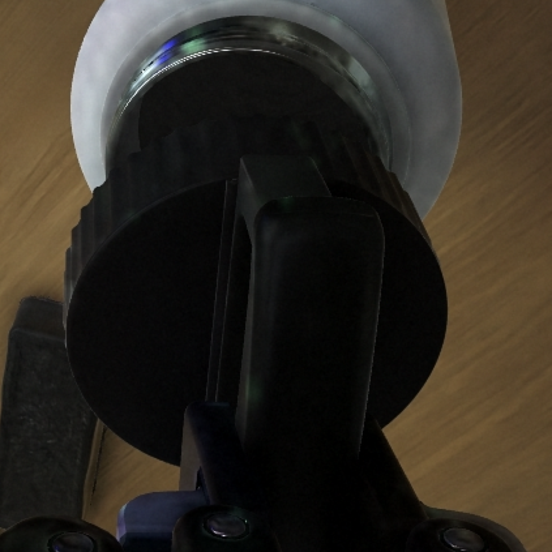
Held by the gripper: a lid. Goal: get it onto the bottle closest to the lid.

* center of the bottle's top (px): (239, 181)
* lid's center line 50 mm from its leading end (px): (277, 452)
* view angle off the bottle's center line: 23.9°
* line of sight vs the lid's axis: 34.7°
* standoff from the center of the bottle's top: 19.2 mm
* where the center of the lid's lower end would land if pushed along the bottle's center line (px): (251, 230)
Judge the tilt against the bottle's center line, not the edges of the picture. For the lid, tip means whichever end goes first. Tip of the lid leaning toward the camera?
Yes
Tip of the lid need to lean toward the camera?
No
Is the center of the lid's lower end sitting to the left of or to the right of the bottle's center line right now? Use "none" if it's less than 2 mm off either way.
right
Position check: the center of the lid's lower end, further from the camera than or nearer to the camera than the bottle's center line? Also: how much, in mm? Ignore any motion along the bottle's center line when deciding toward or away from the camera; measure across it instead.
further, 10.0 mm
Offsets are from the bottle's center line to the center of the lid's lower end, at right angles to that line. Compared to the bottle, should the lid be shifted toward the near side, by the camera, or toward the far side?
Toward the near side, 10.0 mm.
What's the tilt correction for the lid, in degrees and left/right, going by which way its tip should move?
14.4° right
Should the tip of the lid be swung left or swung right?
It should be swung right.
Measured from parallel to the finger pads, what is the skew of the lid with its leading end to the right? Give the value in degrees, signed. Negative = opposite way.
-1.5
